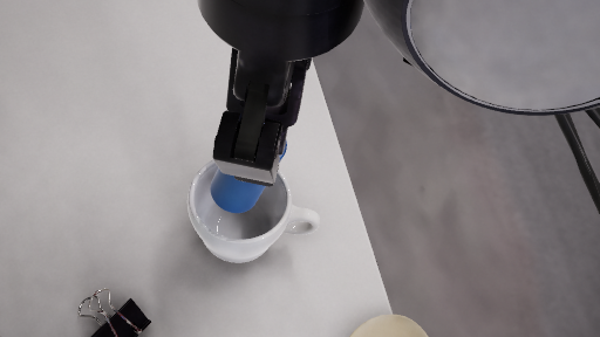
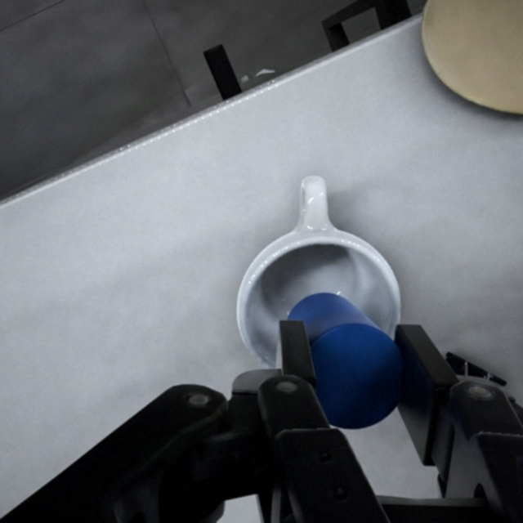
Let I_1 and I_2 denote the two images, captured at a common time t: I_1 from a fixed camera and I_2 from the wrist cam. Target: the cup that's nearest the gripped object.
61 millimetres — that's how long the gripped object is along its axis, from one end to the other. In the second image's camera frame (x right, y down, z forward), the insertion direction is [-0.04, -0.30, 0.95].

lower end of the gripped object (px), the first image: (234, 191)
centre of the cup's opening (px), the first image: (240, 196)
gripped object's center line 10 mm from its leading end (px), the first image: (238, 183)
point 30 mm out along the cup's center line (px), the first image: (242, 171)
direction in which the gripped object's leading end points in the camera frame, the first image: [-0.30, 0.47, 0.83]
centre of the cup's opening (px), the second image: (320, 315)
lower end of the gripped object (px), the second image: (323, 331)
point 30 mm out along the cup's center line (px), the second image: (333, 350)
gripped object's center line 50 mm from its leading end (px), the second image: (346, 366)
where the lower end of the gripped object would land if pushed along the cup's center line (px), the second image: (321, 324)
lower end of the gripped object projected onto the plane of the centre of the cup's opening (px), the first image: (233, 196)
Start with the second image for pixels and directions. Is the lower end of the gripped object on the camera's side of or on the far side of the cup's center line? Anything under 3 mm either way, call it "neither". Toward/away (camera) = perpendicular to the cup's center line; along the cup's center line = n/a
far side
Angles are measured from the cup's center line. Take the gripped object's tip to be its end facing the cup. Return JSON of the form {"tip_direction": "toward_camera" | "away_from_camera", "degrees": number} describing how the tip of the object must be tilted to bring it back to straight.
{"tip_direction": "toward_camera", "degrees": 12}
